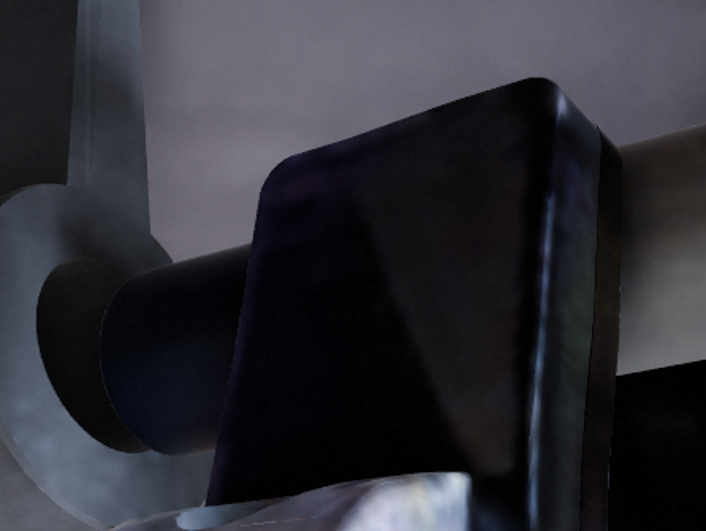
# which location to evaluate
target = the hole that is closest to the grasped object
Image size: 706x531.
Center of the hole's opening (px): x=112, y=354
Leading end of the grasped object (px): x=164, y=363
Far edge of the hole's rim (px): x=167, y=332
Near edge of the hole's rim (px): x=48, y=379
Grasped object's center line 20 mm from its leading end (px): x=388, y=313
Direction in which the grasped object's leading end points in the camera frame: [-0.88, 0.20, 0.44]
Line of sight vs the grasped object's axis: 49.6°
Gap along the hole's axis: 1.9 mm
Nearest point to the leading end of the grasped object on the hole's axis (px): x=131, y=346
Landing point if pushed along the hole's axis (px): x=144, y=371
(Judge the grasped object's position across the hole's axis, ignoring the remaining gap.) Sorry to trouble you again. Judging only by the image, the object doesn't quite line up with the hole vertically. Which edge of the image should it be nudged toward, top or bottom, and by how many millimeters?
Top, 2.1 mm
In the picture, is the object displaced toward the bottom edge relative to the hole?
Yes
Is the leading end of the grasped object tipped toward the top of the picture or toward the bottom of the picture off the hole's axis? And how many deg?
7.3° up
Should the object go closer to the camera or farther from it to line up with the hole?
Closer
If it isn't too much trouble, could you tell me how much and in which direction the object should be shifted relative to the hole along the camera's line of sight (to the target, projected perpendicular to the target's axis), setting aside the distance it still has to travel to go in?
2.8 mm toward the camera
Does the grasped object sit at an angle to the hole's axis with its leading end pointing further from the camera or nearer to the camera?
Further
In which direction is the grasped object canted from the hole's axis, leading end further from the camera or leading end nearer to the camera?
Further
